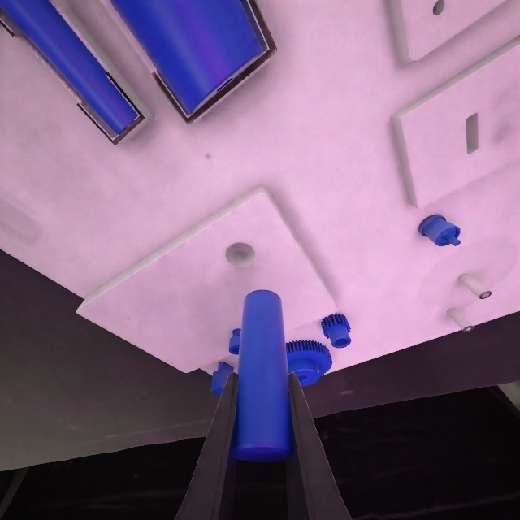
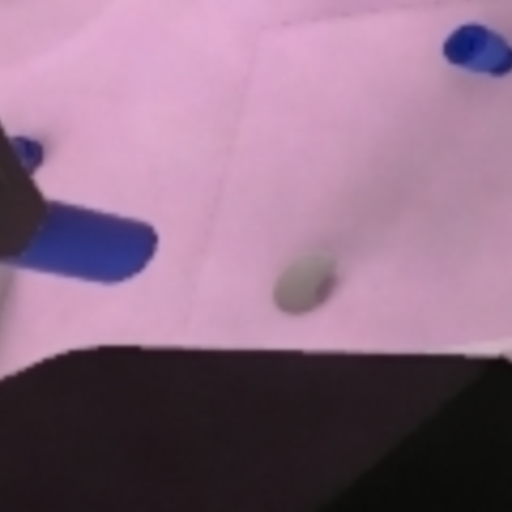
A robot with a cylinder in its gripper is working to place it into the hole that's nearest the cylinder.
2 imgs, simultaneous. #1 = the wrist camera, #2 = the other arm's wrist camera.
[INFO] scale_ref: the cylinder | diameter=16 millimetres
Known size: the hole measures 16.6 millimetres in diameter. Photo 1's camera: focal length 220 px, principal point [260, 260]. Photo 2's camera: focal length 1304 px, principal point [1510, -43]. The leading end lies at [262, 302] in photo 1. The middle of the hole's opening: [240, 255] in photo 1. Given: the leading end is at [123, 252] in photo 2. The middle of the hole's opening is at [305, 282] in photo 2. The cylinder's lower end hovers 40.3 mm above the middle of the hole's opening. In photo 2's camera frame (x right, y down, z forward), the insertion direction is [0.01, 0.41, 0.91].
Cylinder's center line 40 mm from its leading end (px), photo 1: [262, 412]
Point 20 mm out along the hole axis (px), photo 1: [239, 278]
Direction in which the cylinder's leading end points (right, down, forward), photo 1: [0.01, -0.61, 0.79]
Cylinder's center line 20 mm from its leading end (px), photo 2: [44, 235]
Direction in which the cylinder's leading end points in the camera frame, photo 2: [-0.05, 0.40, 0.92]
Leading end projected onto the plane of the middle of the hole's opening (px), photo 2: [265, 281]
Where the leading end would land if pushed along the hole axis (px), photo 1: [258, 248]

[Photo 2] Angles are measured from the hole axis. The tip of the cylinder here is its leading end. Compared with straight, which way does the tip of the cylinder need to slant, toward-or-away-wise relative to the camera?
Toward the camera

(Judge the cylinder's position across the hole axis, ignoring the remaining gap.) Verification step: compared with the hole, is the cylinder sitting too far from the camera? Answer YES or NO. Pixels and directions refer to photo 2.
YES

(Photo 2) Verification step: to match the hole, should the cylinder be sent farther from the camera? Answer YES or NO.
NO

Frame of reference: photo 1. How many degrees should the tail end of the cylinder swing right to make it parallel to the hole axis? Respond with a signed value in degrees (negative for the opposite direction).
3

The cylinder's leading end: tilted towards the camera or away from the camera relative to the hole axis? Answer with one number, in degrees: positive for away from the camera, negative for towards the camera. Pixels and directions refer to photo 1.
-1
